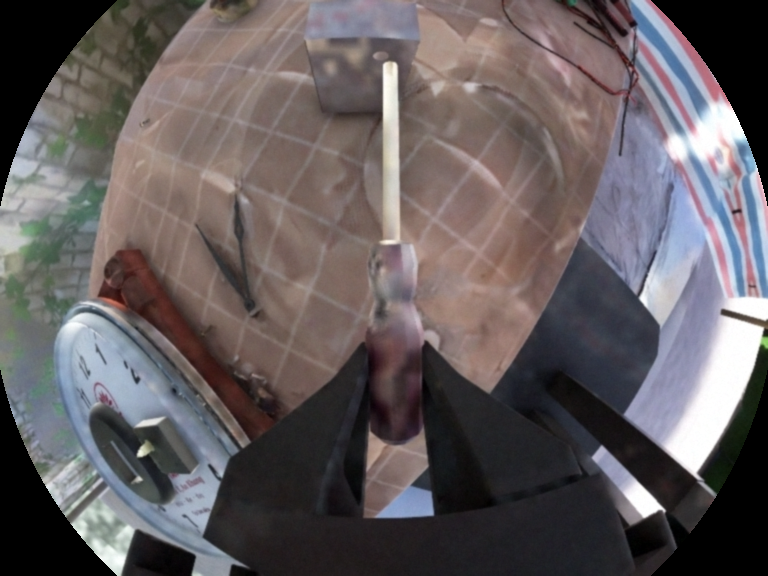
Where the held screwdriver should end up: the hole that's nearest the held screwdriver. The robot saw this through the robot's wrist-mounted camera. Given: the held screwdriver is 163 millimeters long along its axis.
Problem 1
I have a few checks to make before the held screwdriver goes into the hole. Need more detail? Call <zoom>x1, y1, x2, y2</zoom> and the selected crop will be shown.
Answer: <zoom>340, 50, 440, 150</zoom>
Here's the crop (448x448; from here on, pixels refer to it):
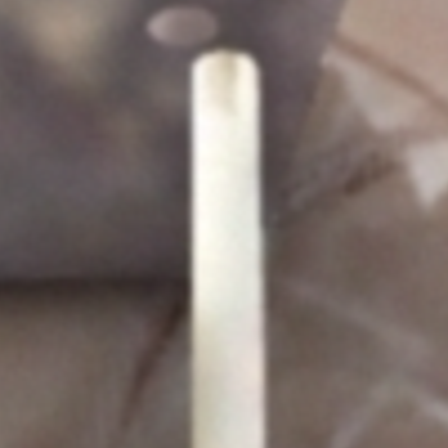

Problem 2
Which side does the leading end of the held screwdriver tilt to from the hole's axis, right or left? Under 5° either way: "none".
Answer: none

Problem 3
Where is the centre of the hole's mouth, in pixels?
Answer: [184, 26]

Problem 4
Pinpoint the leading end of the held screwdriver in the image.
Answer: [224, 69]

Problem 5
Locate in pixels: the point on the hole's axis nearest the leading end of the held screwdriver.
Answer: [185, 91]

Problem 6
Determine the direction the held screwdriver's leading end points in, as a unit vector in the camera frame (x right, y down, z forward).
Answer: [-0.03, -0.99, -0.11]

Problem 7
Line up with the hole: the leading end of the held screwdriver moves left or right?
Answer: Left

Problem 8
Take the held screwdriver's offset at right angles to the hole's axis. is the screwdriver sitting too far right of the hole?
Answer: yes

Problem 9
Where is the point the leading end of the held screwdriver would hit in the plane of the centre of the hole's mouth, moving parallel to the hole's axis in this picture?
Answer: [221, 3]

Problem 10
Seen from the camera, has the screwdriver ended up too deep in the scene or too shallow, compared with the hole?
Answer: Too shallow

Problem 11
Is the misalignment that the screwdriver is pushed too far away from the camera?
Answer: No

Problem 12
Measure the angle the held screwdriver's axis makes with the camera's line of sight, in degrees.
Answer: 49°

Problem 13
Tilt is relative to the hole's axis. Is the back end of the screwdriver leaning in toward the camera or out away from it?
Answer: toward

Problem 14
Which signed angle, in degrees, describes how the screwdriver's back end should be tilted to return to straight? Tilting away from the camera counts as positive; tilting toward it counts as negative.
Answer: +2°

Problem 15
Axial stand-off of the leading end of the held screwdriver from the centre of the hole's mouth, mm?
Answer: 9.7 mm
